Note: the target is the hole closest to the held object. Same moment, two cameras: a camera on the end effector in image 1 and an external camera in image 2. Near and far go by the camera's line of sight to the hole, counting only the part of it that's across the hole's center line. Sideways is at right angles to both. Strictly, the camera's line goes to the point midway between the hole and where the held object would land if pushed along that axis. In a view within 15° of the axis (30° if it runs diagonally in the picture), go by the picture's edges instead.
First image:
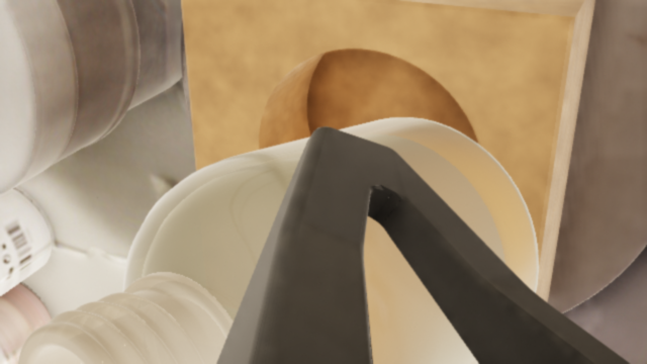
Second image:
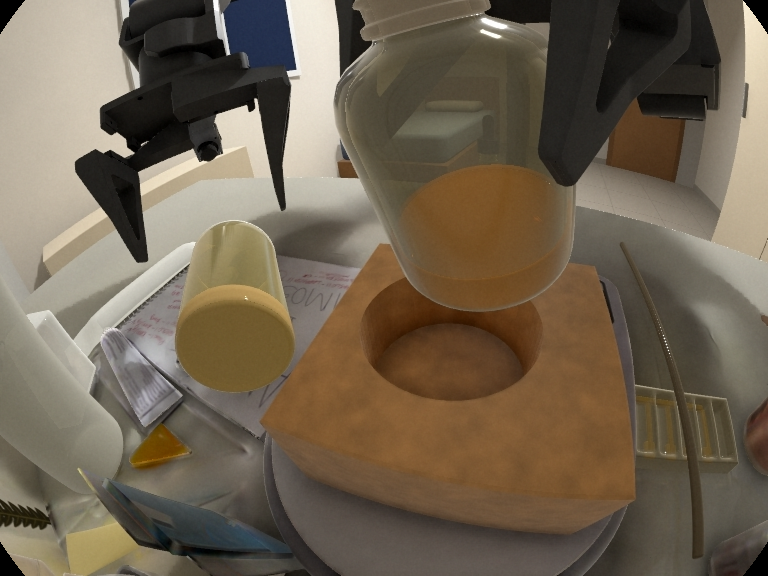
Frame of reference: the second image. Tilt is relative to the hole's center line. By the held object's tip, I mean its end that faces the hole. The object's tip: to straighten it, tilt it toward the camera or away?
Toward, by 13.4°.
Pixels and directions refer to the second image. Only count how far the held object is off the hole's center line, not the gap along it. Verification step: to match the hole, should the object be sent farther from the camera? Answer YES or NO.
NO
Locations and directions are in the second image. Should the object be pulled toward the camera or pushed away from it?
pulled
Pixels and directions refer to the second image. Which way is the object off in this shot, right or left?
It's off to the right.
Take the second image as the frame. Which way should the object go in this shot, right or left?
It should go left.
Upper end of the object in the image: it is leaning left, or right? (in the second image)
left
